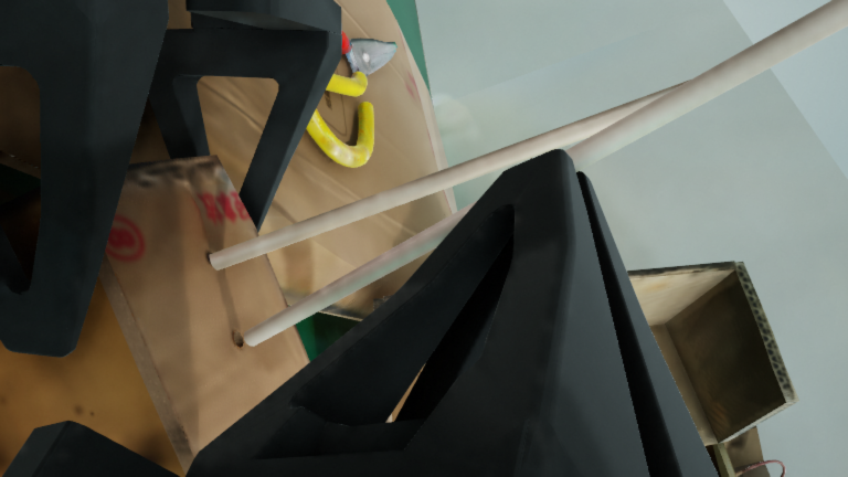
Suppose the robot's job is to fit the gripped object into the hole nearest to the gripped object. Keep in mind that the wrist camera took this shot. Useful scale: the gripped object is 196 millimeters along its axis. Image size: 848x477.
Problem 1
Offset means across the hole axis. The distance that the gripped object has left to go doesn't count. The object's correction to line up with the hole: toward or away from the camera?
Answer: Away
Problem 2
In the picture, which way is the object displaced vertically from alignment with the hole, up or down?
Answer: Down
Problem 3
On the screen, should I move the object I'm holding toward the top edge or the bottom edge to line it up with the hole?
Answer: top
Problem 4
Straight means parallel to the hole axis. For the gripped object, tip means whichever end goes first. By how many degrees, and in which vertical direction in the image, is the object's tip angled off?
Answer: 7° down
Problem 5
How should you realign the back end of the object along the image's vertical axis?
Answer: Tilt it down
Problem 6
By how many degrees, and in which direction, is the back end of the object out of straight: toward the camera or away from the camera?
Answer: 21°, toward the camera
